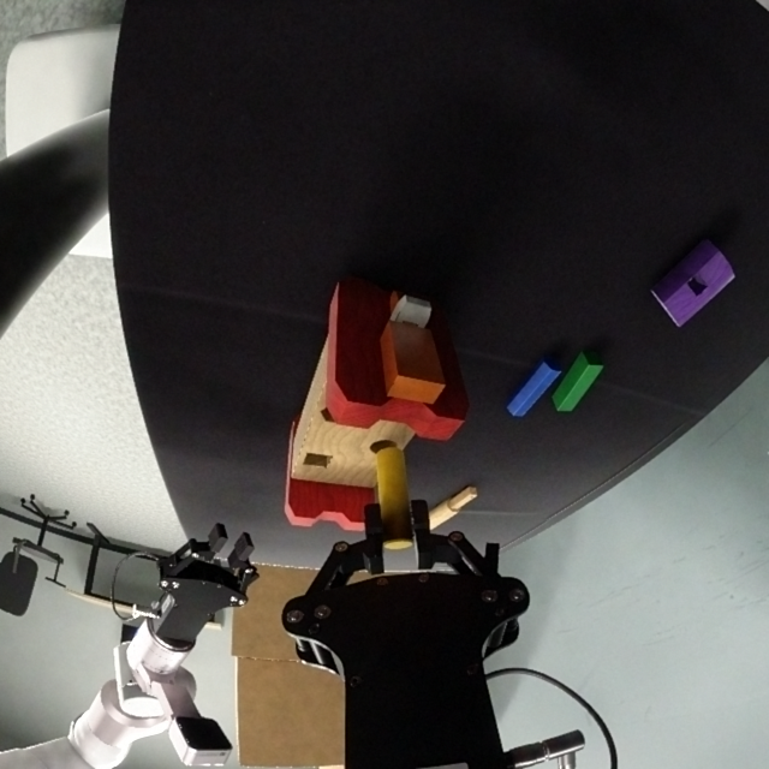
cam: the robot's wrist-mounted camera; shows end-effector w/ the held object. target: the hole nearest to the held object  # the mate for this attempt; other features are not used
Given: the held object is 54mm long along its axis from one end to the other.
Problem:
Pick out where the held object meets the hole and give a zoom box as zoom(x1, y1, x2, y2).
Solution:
zoom(300, 370, 470, 540)
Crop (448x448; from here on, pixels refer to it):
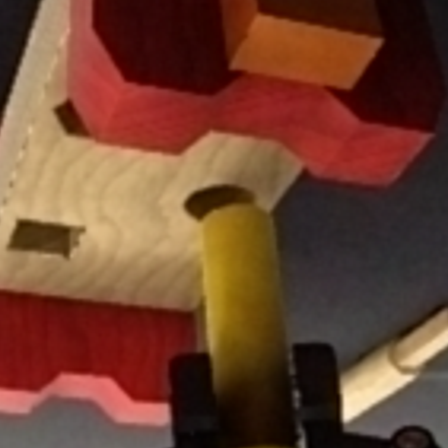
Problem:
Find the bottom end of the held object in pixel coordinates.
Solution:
(236, 219)
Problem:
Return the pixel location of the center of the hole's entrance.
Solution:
(220, 204)
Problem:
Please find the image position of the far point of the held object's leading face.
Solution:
(237, 237)
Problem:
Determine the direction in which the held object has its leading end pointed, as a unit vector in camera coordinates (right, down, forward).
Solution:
[-0.07, -0.76, 0.64]
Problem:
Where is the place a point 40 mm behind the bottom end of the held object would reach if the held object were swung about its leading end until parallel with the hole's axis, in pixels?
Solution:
(251, 395)
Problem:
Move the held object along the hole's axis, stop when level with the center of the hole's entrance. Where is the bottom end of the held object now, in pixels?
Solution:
(234, 196)
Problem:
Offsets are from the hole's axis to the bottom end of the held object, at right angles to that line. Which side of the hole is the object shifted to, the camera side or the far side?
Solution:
The camera side, 3.2 mm.
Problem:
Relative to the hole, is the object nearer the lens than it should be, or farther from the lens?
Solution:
Nearer
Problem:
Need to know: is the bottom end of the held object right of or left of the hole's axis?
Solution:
right
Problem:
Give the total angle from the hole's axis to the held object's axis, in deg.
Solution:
1 deg
